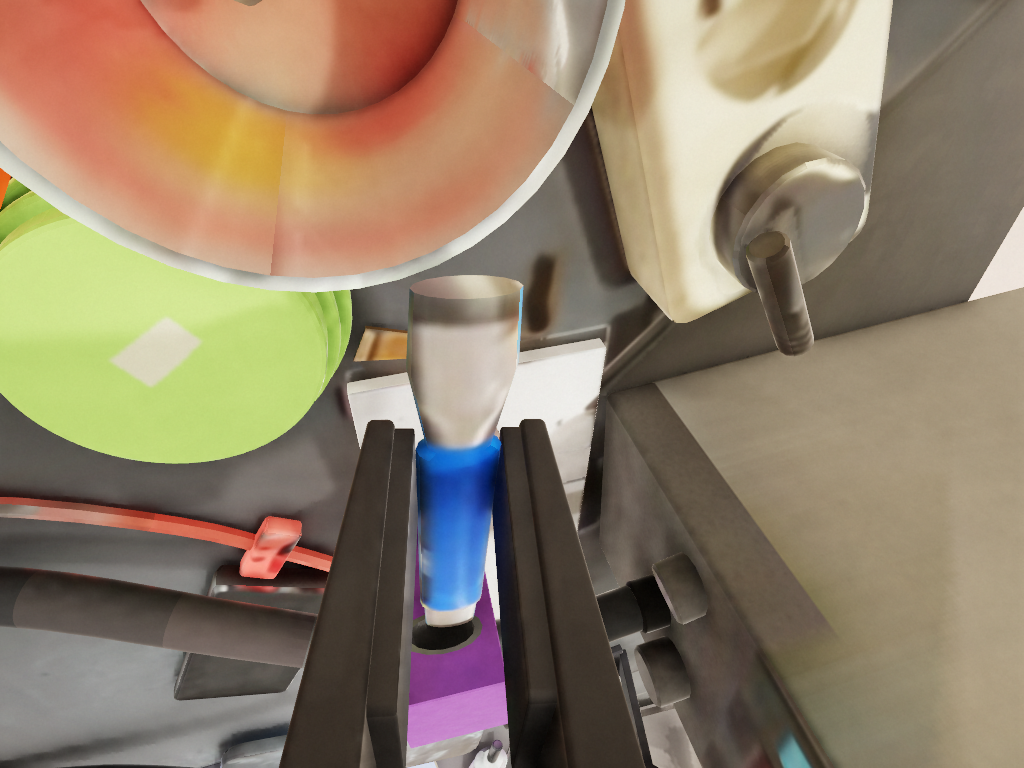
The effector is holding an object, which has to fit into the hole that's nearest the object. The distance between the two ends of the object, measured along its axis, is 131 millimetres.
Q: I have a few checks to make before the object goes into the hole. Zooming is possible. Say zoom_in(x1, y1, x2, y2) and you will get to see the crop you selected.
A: zoom_in(320, 430, 540, 650)
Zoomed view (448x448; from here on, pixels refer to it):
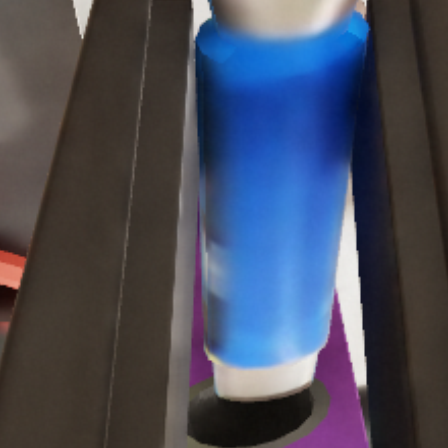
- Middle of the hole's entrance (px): (247, 410)
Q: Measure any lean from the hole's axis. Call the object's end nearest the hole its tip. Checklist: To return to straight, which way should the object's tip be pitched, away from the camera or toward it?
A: The tip should be pitched 14° toward the camera.
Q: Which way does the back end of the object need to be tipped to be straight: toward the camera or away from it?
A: The back end needs to be tipped away from the camera.
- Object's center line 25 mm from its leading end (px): (267, 331)
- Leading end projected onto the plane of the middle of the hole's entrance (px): (266, 392)
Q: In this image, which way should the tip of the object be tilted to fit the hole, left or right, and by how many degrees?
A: Right, 4 degrees
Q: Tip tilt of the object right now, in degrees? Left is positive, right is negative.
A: +4°
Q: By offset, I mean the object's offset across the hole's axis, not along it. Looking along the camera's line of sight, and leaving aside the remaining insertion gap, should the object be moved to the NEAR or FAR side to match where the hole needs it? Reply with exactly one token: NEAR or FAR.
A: NEAR
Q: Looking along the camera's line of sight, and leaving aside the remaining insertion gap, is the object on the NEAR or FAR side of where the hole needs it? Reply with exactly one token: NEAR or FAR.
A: FAR
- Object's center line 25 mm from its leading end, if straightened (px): (243, 292)
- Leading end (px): (264, 385)
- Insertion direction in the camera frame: [0.03, 0.75, 0.66]
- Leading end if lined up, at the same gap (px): (245, 403)
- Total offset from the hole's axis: 3.5 mm
